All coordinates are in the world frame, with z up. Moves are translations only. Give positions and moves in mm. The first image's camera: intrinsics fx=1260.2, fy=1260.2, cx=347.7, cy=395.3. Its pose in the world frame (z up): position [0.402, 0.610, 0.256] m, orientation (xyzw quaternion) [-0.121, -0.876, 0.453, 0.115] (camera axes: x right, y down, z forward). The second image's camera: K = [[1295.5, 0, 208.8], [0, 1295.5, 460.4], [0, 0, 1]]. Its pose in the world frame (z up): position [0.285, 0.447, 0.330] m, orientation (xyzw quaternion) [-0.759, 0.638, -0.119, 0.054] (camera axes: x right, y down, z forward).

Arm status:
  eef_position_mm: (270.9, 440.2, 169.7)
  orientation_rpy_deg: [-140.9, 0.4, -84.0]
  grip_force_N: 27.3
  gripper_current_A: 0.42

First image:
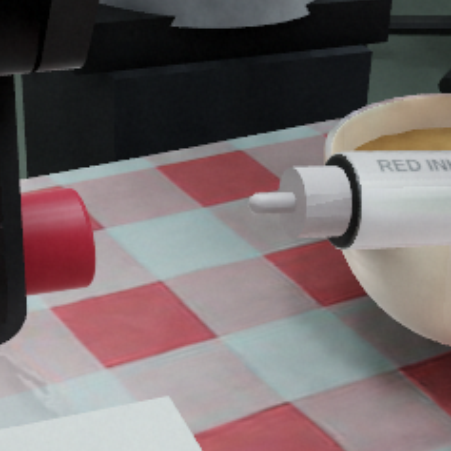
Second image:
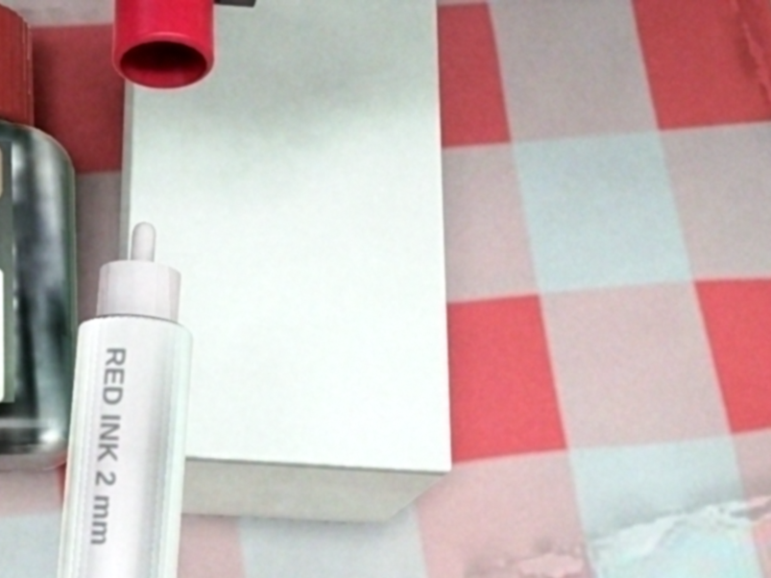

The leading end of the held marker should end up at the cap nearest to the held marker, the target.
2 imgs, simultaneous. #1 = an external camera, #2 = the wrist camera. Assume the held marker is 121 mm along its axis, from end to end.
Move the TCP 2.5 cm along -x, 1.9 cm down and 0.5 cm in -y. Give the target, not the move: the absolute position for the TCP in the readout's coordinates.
(245.9, 435.2, 150.7)
